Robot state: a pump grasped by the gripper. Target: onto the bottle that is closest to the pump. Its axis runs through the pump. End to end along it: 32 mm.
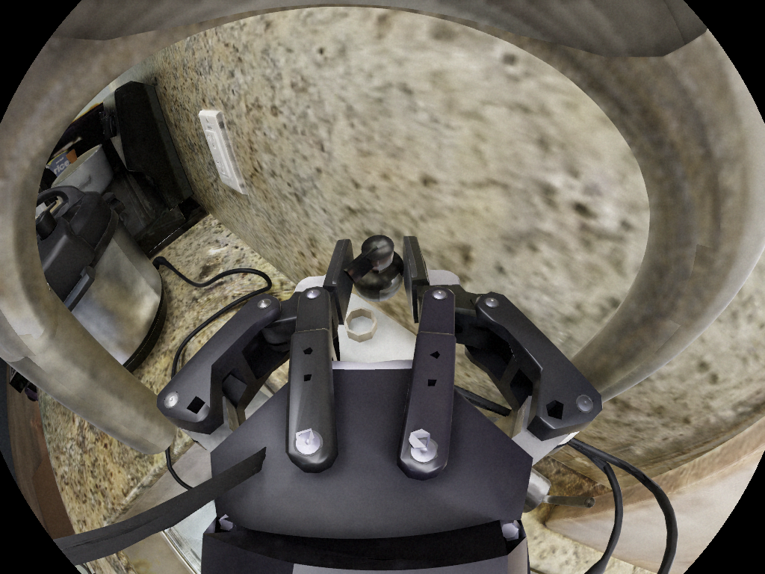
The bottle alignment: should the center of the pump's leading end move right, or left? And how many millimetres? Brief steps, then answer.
Lower end at (378, 281), bottle at (360, 320)
Gap along the axis ≈ 28.3 mm
Pushed straight on, it lands at (379, 310)
Its miss has a component of 20.0 px right
Scale that way ≈ 1.69 px/mm
Offset = 20.0 / 1.69 = 11.8 mm
=> 11.8 mm left

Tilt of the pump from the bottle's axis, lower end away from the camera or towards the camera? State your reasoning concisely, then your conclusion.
Lower end at (378, 281)
30 mm back along its center line: (377, 247)
If it were straight, that would be at (376, 238)
The difference has a component of 8.4 px towards the camera
At about 1.59 px/mm, that's 8.4 / 1.59 = 5.3 mm
Its rear end leans asin(5.3 / 30) = 10° that way, so its lower end points away from the camera
=> away

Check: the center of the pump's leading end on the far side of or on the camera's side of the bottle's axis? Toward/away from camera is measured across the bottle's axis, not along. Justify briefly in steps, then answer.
Lower end at (378, 281), bottle at (360, 320)
Gap along the axis ≈ 28.3 mm
Pushed straight on, it lands at (379, 310)
Its miss has a component of 8.0 px away from the camera
Scale that way ≈ 1.44 px/mm
Offset = 8.0 / 1.44 = 5.6 mm
=> far side
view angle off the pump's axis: 29°
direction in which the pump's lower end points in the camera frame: [0.00, 0.46, 0.89]
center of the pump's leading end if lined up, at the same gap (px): (355, 291)
